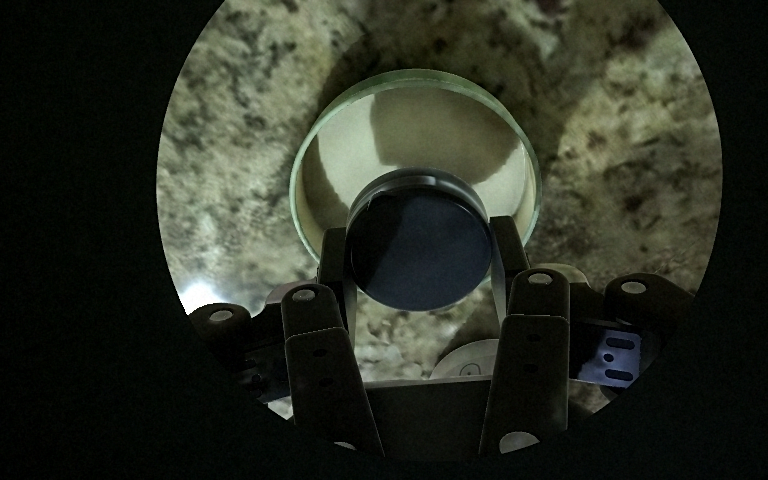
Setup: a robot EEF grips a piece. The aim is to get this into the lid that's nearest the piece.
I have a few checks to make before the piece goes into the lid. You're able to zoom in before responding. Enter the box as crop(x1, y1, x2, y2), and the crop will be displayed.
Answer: crop(200, 0, 610, 410)
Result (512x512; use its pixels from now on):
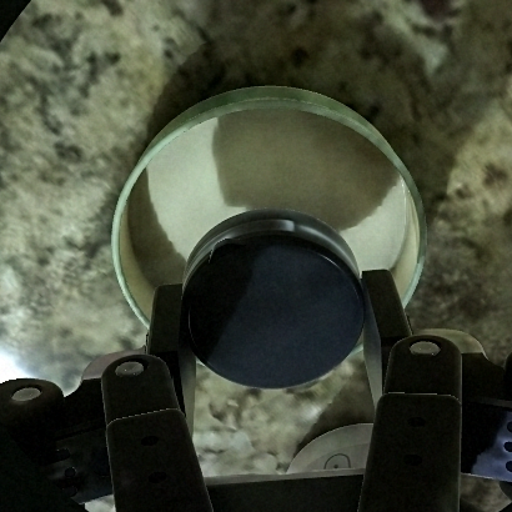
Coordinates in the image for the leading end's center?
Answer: [270, 285]
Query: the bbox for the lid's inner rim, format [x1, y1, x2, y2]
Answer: [118, 109, 420, 372]
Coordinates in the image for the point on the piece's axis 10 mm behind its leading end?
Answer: [272, 310]
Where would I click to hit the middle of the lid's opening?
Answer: [268, 253]
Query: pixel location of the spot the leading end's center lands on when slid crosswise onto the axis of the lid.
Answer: [269, 271]
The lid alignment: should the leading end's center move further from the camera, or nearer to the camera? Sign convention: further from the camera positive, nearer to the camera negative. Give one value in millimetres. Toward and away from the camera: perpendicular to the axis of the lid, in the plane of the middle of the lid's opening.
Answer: -3.8
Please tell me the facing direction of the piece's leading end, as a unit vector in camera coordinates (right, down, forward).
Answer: [0.01, -0.55, 0.83]
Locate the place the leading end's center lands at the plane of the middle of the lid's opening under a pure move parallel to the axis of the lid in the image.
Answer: [270, 267]
